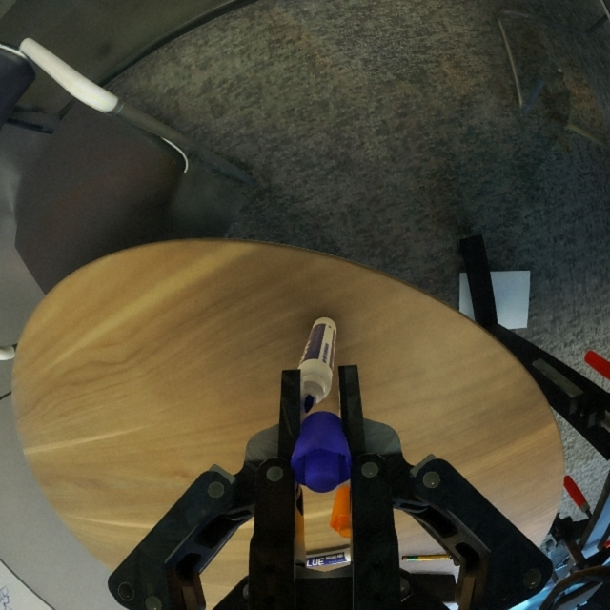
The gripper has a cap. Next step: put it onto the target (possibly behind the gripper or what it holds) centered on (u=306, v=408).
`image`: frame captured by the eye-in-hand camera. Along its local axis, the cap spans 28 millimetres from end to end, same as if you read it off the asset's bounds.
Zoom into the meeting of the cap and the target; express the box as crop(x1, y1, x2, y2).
crop(260, 380, 390, 510)
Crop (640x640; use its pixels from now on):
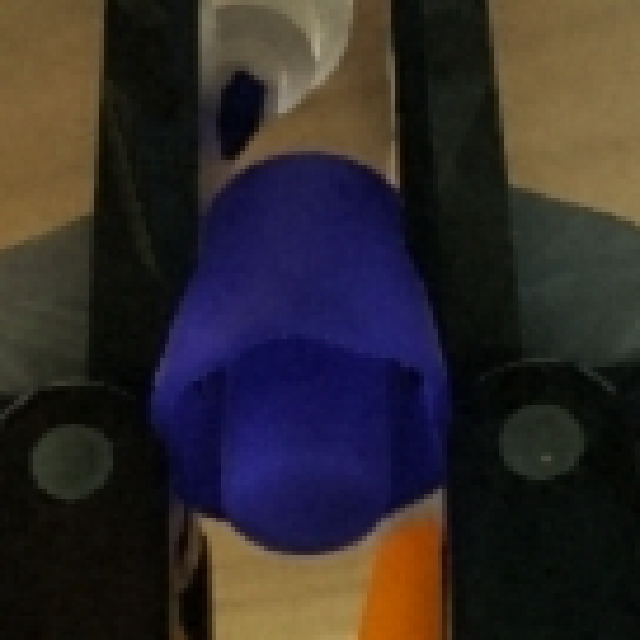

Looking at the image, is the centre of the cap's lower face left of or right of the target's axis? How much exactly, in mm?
right, 7 mm

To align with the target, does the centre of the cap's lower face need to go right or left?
left

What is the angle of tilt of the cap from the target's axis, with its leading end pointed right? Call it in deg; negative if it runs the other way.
-3.9

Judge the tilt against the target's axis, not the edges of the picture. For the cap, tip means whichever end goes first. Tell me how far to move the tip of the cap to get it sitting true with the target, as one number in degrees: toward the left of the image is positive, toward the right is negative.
-3.9°

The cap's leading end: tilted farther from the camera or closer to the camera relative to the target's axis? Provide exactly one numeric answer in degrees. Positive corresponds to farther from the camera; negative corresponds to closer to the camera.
+0.6

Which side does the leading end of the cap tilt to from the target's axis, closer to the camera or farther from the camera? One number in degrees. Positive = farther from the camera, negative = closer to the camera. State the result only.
+0.6

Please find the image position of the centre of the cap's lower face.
(308, 237)

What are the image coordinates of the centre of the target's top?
(230, 139)

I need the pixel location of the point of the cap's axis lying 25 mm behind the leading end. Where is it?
(305, 467)

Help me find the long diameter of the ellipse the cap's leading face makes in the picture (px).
211 px

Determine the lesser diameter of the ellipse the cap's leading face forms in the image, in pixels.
167 px

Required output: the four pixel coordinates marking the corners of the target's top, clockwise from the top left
(230, 109), (263, 131), (230, 168), (197, 147)

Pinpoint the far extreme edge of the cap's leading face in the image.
(292, 317)

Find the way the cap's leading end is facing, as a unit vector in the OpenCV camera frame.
[0.06, -0.21, 0.98]

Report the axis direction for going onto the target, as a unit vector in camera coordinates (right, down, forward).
[0.12, -0.22, 0.97]

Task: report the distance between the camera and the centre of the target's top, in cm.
12.4 cm

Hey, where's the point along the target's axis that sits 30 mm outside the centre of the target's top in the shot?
(173, 378)

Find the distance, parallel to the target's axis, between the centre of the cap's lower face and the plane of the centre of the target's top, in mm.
11 mm

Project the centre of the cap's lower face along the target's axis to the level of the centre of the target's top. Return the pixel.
(318, 159)

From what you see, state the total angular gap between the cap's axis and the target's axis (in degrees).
4.0°
